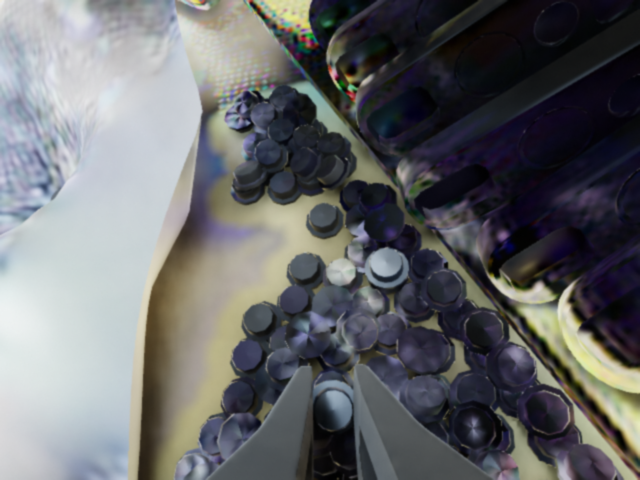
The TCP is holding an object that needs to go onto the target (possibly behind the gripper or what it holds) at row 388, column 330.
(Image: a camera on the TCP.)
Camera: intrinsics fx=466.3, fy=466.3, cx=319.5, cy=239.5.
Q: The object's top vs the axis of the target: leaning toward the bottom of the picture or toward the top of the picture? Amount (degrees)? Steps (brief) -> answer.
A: Lower end at (332, 406)
10 mm back along its center line: (334, 414)
If it were straight, that would be at (326, 400)
The difference has a component of 13.4 px toward the bottom of the picture
At about 4.54 px/mm, that's 13.4 / 4.54 = 3.0 mm
Its top leans asin(3.0 / 10) = 17° that way, so its lower end points toward the top of the picture
Final answer: 17 degrees down
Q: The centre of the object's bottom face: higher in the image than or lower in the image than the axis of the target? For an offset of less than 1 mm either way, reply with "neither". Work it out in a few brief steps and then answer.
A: Lower end at (332, 406), target at (330, 388)
Gap along the axis ≈ 7.8 mm
Pushed straight on, it lands at (337, 410)
Its miss has a component of 22.1 px toward the bottom of the picture
Scale that way ≈ 3.88 px/mm
Offset = 22.1 / 3.88 = 5.7 mm
Final answer: Lower
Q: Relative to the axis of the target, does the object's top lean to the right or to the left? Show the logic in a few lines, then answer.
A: Lower end at (332, 406)
10 mm back along its center line: (334, 414)
If it were straight, that would be at (326, 400)
The difference has a component of 7.8 px to the right
At about 4.26 px/mm, that's 7.8 / 4.26 = 1.8 mm
Its top leans asin(1.8 / 10) = 10° that way, so its lower end points to the left
Final answer: Right
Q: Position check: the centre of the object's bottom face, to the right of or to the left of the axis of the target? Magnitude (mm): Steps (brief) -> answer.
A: Lower end at (332, 406), target at (330, 388)
Gap along the axis ≈ 7.8 mm
Pushed straight on, it lands at (337, 410)
Its miss has a component of 6.0 px to the right
Scale that way ≈ 3.67 px/mm
Offset = 6.0 / 3.67 = 1.6 mm
Final answer: 1.6 mm right
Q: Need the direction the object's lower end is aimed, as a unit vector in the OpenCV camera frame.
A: [-0.01, 0.18, 0.98]
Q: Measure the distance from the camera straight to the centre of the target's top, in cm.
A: 13.4 cm
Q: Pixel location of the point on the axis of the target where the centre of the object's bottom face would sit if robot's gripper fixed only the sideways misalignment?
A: (326, 383)
